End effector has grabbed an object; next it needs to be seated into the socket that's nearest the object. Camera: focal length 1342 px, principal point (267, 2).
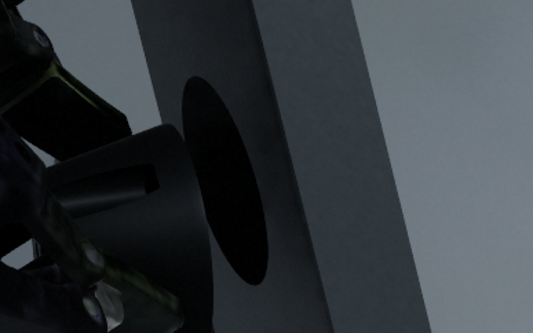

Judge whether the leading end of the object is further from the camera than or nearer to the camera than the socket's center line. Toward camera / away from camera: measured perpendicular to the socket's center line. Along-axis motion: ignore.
Nearer
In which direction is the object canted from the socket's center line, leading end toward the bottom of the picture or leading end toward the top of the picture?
Down
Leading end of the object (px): (180, 236)
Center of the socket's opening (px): (222, 180)
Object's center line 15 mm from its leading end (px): (127, 244)
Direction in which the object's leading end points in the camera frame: [0.95, -0.10, 0.31]
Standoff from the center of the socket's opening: 23 mm
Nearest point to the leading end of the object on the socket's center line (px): (151, 203)
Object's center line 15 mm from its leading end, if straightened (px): (129, 253)
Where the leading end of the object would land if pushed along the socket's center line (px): (255, 211)
